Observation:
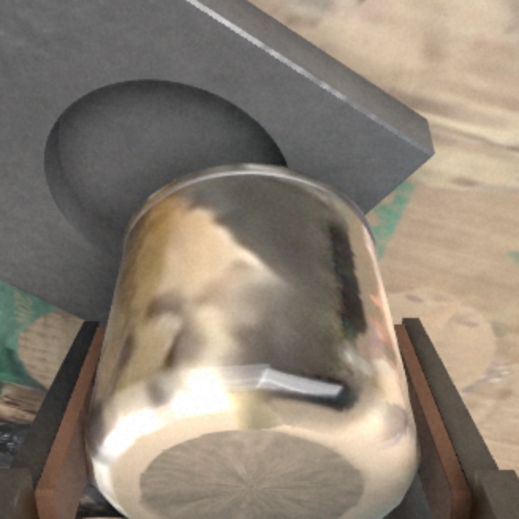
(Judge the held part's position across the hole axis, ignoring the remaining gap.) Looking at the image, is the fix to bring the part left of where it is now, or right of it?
The fix is to bring it left.

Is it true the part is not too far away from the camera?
No

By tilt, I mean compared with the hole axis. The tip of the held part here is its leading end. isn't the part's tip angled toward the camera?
no

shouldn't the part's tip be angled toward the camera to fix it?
yes

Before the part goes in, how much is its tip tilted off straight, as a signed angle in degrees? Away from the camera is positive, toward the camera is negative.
+2°

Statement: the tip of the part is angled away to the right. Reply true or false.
false
